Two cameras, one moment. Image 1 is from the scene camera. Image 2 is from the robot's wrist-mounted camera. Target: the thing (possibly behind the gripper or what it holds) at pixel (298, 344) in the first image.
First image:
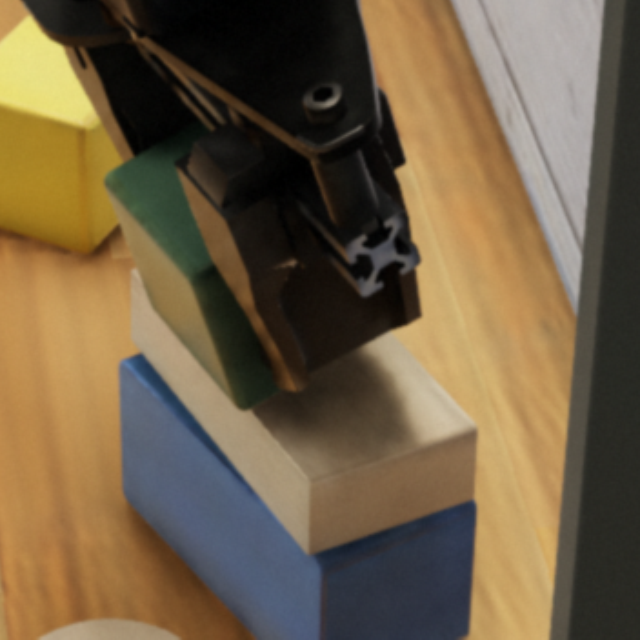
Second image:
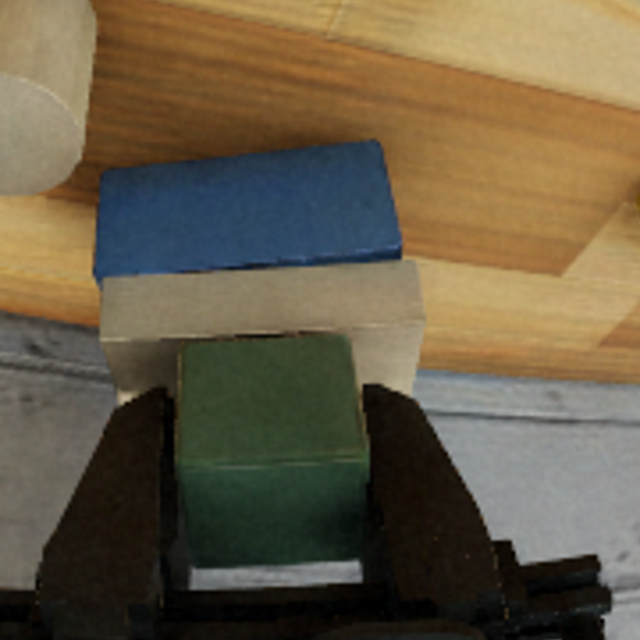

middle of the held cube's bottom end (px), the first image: [277, 314]
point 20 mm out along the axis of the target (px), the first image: [301, 239]
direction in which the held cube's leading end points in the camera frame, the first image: [0.26, 0.68, 0.68]
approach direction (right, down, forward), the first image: [-0.01, 0.81, 0.59]
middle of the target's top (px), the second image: [265, 373]
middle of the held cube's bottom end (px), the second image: [268, 394]
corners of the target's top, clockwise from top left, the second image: [97, 340], [428, 321], [412, 397], [120, 414]
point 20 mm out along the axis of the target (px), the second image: [271, 466]
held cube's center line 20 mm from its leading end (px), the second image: [272, 473]
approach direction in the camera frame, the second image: [-0.05, -0.70, 0.71]
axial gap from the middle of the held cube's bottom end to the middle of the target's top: 6.8 mm
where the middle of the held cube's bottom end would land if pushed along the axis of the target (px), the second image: [266, 363]
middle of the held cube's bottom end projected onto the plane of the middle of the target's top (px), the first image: [276, 349]

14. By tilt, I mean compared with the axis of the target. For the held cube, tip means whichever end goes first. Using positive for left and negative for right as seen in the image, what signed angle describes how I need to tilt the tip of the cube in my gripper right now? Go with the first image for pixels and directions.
15°

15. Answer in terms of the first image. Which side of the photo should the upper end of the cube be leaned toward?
The right.

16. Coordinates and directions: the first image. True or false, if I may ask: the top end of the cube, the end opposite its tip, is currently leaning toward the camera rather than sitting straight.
True

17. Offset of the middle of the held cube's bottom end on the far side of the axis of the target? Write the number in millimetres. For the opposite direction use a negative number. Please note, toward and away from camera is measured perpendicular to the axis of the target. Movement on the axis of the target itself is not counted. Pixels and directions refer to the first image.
-1.6
